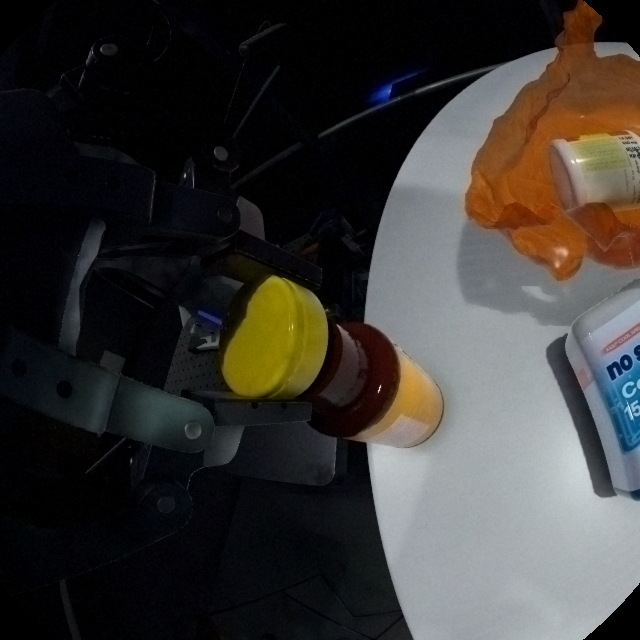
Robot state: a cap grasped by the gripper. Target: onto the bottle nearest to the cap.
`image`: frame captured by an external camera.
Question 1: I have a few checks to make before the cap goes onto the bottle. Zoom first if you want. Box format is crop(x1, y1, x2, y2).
crop(210, 280, 380, 450)
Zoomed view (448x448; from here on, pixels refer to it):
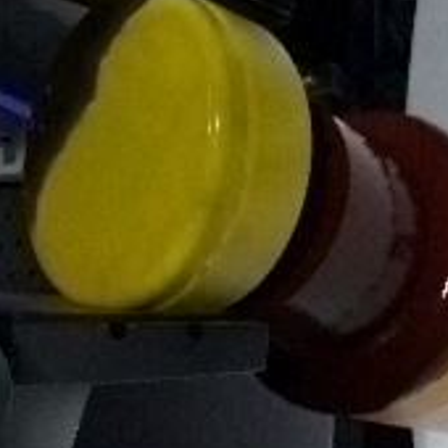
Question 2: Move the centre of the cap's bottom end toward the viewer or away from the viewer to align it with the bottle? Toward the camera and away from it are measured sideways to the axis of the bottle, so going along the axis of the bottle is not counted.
toward
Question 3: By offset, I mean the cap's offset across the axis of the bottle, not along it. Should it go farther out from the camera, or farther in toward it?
Farther in toward the camera, 4.3 mm.
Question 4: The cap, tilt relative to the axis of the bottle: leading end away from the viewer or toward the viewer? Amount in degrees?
away, 4°
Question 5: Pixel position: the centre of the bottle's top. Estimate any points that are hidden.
[247, 202]
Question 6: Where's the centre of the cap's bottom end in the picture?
[192, 162]
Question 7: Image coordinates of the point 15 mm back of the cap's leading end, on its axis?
[99, 142]
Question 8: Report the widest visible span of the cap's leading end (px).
302 px
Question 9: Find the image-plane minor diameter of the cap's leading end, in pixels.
204 px
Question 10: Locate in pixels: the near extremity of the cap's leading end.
[299, 216]
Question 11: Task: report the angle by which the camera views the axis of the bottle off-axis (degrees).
46°
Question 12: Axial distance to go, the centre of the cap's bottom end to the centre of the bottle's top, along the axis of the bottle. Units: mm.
8.0 mm
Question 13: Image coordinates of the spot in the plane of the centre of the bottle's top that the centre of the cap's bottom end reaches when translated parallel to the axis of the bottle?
[232, 184]
